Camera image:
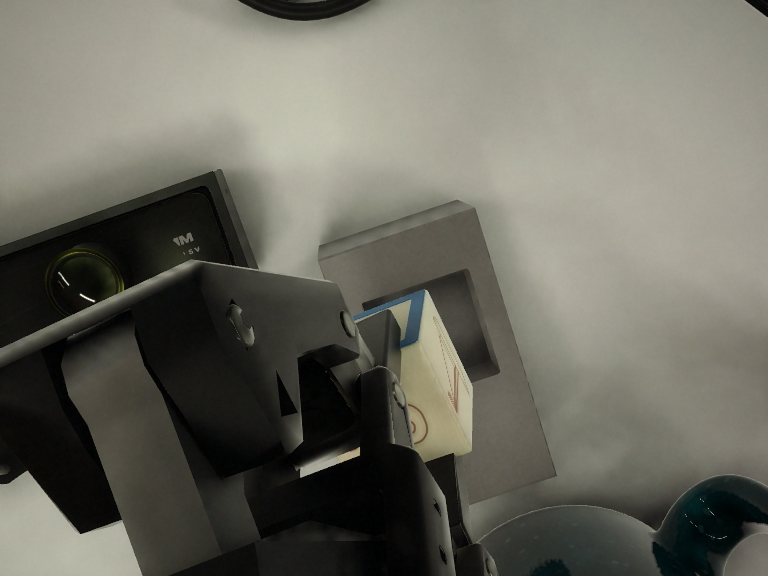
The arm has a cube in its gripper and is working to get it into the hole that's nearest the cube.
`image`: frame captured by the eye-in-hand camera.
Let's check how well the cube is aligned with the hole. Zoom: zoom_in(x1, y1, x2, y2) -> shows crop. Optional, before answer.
zoom_in(170, 130, 570, 530)
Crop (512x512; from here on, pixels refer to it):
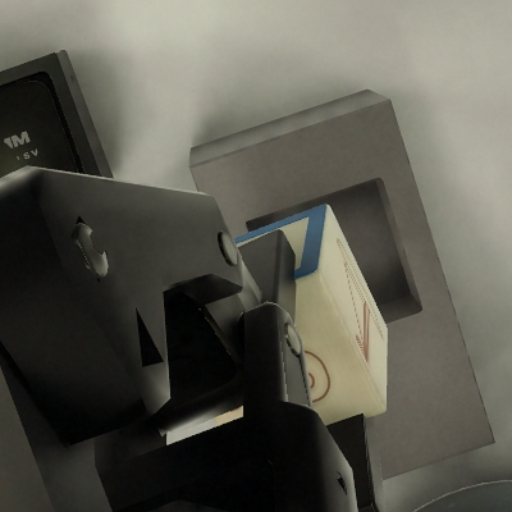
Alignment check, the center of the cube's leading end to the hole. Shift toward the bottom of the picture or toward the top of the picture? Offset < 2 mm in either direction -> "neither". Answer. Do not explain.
neither
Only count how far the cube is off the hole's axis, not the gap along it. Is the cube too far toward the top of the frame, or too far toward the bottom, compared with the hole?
Too far toward the top
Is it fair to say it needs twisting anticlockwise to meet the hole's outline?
No
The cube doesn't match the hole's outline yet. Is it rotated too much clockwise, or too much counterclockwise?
It's rotated too much counterclockwise.
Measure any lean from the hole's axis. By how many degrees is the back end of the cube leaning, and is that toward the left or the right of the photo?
9°, toward the left.
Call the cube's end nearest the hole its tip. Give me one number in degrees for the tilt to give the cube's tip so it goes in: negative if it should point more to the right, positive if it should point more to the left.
+9°
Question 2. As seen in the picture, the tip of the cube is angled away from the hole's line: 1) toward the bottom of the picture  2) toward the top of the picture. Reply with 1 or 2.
2
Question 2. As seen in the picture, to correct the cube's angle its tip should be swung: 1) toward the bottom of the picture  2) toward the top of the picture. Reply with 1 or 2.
1
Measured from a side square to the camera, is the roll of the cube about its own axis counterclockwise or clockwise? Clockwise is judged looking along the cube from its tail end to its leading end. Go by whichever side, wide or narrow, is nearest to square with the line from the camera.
counterclockwise
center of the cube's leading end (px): (290, 291)
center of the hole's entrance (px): (334, 267)
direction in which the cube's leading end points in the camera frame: [0.10, -0.39, 0.92]
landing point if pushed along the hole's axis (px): (280, 261)
